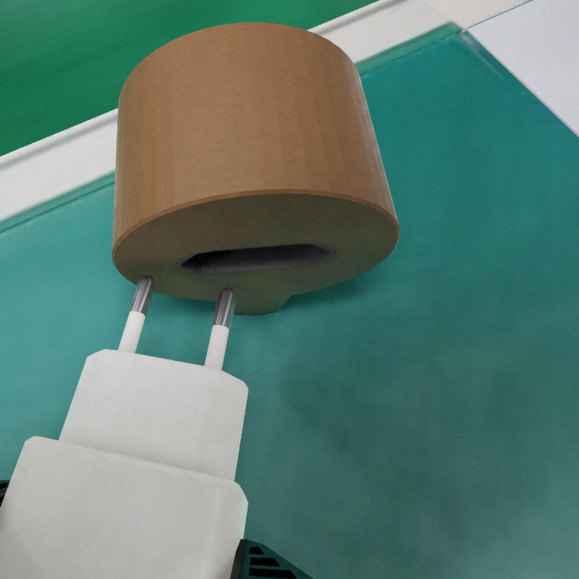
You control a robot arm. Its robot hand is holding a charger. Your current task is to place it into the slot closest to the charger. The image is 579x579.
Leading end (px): [188, 283]
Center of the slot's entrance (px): [254, 259]
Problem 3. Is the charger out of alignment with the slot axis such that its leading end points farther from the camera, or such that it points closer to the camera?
Farther
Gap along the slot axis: 5.1 mm
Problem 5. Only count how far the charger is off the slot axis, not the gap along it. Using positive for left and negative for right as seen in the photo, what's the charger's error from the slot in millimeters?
+15.6 mm
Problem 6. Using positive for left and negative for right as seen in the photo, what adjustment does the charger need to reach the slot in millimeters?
-15.6 mm
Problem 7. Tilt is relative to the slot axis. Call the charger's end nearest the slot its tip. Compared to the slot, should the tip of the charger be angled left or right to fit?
Left.
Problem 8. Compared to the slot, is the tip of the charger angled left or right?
Right.
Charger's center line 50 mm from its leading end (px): [120, 553]
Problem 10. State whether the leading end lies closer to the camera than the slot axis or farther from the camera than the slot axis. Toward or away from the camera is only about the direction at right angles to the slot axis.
Closer
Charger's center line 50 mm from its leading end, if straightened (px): [197, 558]
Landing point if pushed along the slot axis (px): [187, 261]
